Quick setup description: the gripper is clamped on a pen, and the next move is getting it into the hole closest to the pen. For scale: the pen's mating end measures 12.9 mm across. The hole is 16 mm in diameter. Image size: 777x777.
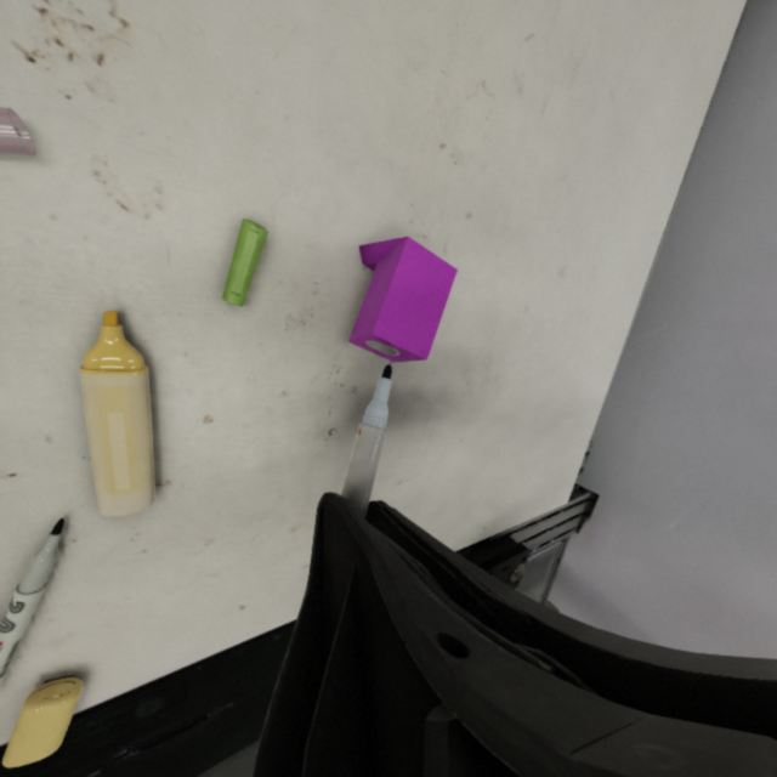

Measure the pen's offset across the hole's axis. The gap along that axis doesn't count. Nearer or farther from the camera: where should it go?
farther
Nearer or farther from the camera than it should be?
nearer
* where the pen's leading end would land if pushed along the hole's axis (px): (395, 348)
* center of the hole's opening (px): (382, 348)
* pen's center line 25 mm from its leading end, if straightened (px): (372, 413)
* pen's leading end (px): (389, 364)
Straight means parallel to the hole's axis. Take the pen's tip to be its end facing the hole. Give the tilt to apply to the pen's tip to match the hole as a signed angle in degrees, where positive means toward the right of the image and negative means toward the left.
+5°
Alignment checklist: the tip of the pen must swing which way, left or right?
right
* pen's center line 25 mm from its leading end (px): (376, 414)
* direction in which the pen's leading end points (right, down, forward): [0.24, -0.95, 0.21]
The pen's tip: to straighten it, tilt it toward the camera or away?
Toward, by 6°.
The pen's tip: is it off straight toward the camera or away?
Away, by 6°.
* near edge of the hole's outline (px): (383, 344)
